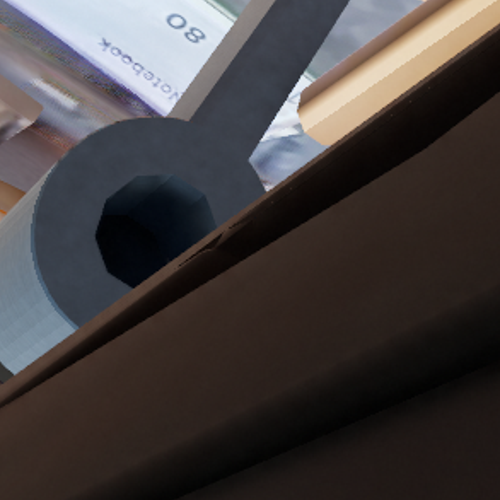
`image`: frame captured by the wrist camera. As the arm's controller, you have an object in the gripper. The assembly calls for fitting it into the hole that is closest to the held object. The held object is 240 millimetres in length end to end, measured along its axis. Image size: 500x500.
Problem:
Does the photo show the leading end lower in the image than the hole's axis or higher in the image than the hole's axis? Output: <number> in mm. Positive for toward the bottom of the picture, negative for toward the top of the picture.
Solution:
-5.6
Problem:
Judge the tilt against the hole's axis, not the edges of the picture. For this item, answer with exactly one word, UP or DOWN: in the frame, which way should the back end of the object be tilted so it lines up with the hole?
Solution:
DOWN
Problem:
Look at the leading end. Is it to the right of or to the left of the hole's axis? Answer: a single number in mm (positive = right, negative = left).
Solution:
7.0
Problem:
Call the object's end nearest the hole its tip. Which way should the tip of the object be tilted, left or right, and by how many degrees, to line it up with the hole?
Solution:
Right, 7 degrees
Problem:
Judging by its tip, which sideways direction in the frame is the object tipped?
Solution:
Left
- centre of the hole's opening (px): (157, 232)
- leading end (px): (325, 115)
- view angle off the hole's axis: 15 degrees
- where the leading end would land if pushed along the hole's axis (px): (241, 177)
